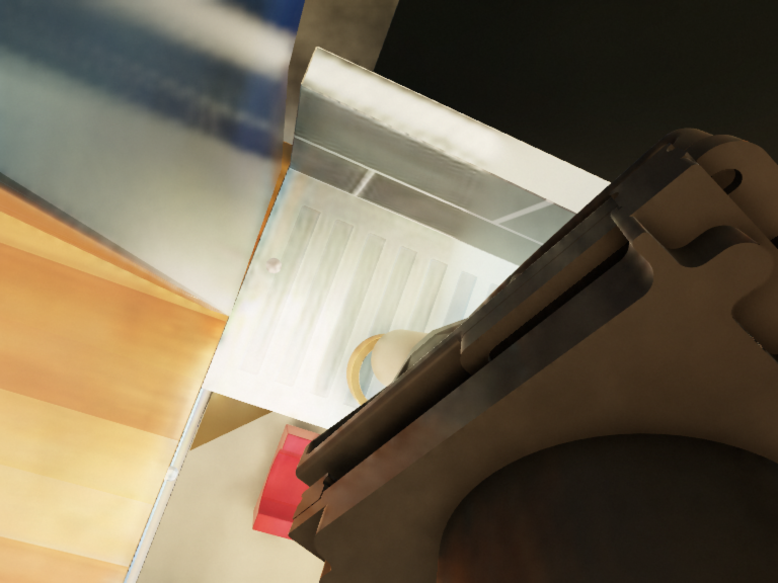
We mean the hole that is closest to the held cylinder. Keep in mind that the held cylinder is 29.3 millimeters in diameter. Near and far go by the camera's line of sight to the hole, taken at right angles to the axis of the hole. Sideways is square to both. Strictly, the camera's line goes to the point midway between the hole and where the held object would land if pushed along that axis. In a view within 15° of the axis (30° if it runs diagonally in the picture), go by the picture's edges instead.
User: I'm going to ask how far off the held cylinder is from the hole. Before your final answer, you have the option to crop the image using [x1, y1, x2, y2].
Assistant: [340, 280, 510, 450]
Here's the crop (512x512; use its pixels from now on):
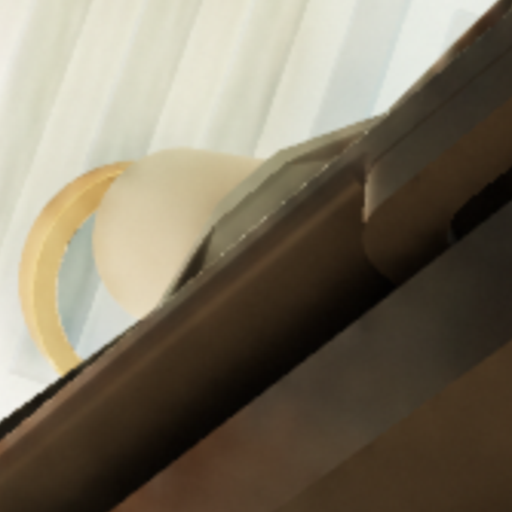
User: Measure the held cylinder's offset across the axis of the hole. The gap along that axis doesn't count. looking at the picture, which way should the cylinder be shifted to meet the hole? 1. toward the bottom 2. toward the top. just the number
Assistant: 1
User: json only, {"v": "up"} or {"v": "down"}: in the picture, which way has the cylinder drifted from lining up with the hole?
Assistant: {"v": "up"}
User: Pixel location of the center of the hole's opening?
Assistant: [156, 290]
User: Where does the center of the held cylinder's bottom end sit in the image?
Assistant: [180, 237]
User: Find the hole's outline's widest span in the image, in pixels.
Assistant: 202
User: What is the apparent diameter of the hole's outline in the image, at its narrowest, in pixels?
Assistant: 193
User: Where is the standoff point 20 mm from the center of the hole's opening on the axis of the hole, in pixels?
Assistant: [187, 308]
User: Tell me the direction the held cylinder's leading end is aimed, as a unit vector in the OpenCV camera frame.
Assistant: [-0.26, 0.03, 0.97]
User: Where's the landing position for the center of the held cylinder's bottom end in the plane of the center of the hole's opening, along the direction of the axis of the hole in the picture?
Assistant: [178, 236]
